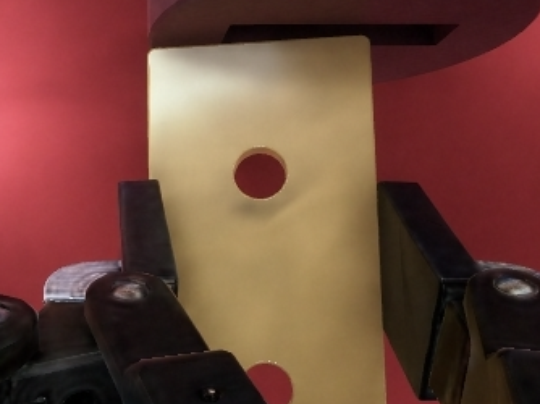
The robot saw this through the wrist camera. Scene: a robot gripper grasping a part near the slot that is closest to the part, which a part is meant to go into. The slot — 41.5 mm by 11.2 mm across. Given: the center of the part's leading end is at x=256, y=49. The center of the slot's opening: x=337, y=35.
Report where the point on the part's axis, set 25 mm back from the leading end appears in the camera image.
x=259, y=181

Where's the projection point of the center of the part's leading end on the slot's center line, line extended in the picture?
x=337, y=43

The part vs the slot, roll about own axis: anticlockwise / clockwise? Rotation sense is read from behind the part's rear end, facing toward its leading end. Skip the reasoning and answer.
anticlockwise

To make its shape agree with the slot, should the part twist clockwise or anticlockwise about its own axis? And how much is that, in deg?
clockwise, 12°

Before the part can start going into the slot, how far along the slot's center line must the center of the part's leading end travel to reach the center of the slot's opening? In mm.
2 mm

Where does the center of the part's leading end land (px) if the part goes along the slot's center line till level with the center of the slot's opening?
x=255, y=41

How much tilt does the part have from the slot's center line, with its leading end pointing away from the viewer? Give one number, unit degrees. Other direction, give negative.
0

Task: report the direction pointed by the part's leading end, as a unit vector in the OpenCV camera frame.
[0.00, -0.99, 0.13]

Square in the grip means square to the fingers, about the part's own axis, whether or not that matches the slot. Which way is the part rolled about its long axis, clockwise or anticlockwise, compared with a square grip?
anticlockwise
